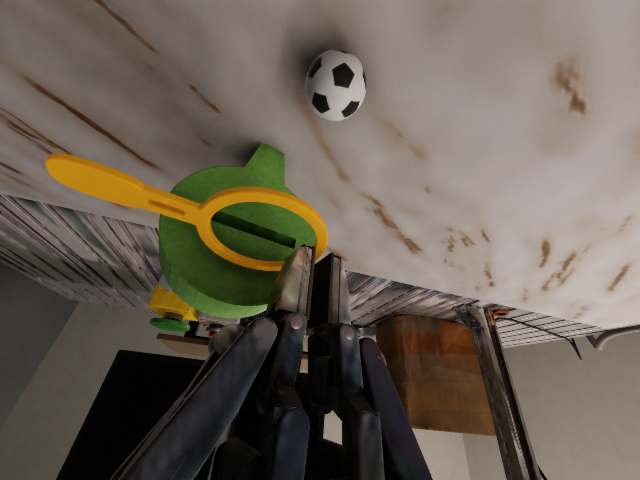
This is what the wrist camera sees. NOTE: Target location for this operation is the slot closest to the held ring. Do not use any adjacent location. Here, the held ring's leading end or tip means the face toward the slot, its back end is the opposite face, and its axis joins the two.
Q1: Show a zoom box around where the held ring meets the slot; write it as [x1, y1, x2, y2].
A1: [110, 150, 330, 370]
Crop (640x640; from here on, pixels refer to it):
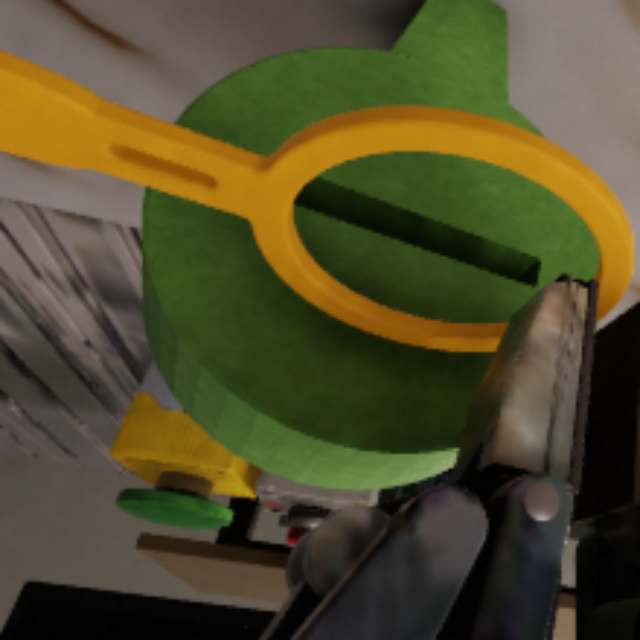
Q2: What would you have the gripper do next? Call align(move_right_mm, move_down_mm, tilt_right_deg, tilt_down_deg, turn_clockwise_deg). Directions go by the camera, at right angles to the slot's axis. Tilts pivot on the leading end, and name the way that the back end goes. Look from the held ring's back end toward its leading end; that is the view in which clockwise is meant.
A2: align(-0.1, -26.2, -1, 5, 1)
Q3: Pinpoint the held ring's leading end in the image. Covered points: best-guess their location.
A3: (395, 333)
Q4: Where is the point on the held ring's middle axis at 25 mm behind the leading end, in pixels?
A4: (437, 270)
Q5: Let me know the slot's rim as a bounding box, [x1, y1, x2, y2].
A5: [250, 157, 541, 288]
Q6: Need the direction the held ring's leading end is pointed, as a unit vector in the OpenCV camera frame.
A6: [-0.50, 0.50, 0.71]
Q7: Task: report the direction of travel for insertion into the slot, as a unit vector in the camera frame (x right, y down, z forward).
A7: [-0.49, 0.43, 0.76]
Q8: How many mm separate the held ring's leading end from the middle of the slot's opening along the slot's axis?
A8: 3.0 mm
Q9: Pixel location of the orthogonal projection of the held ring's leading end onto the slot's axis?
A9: (412, 220)
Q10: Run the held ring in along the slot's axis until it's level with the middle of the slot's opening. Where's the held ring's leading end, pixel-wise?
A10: (391, 338)
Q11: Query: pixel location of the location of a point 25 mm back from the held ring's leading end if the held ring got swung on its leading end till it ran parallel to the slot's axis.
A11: (434, 281)
